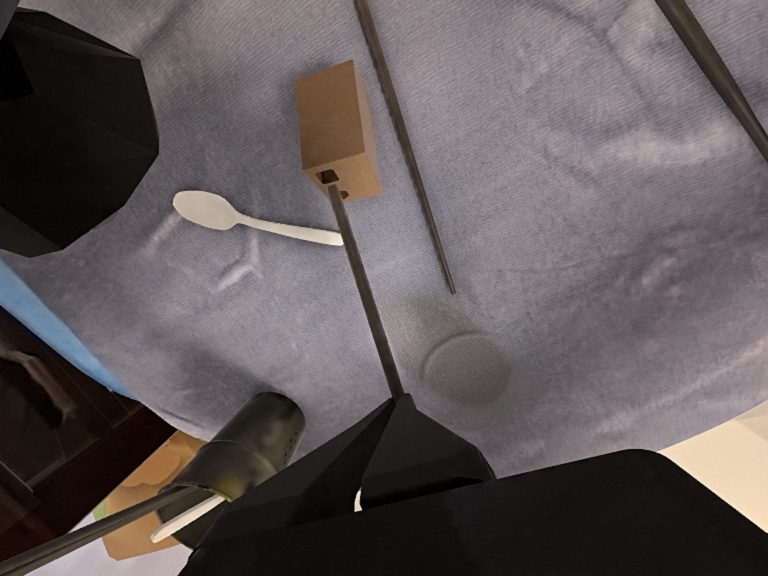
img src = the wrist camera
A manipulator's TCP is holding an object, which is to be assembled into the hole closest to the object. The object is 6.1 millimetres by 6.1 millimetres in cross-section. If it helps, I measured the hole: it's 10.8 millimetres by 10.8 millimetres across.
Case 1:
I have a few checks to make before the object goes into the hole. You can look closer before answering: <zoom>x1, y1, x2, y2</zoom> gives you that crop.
<zoom>270, 140, 390, 260</zoom>
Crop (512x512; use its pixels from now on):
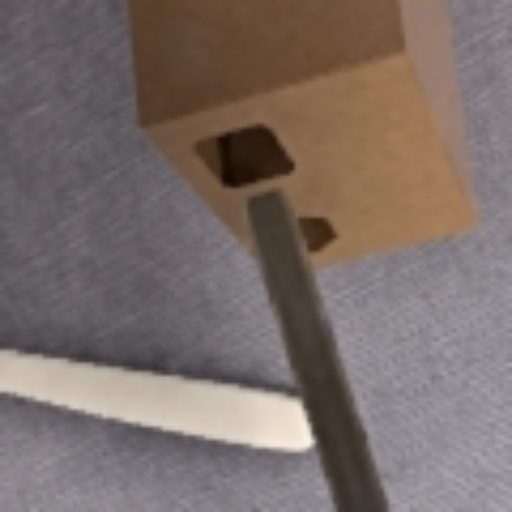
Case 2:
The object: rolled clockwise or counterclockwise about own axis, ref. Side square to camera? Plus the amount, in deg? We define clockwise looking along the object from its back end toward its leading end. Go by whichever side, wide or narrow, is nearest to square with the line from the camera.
Unclear from this view: probably between 1° clockwise and 33° counterclockwise. A closer look or another angle would help.
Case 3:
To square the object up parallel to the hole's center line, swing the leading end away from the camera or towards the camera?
Towards
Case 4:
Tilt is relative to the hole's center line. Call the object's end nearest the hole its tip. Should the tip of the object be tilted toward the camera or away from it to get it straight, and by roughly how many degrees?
Toward the camera, 2°
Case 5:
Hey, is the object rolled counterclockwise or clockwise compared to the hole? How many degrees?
Unclear from this view: somewhere between 37° clockwise and 3° clockwise. I'd look again from closer, or from another side.
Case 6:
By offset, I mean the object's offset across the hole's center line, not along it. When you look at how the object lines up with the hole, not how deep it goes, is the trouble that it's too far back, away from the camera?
No
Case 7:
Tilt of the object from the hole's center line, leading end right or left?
Left
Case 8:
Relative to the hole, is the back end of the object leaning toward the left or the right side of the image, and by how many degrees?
Toward the right side, 10 degrees
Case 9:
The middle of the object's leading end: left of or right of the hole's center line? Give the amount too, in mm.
Right, 1.9 mm
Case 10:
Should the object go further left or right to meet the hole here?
left
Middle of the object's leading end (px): (264, 200)
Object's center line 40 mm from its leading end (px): (356, 487)
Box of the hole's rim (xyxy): [187, 121, 299, 190]
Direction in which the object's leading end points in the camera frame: [-0.31, -0.93, 0.17]
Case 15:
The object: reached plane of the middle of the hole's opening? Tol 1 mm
No
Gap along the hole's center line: 9.0 mm
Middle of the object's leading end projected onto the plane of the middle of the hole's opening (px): (258, 136)
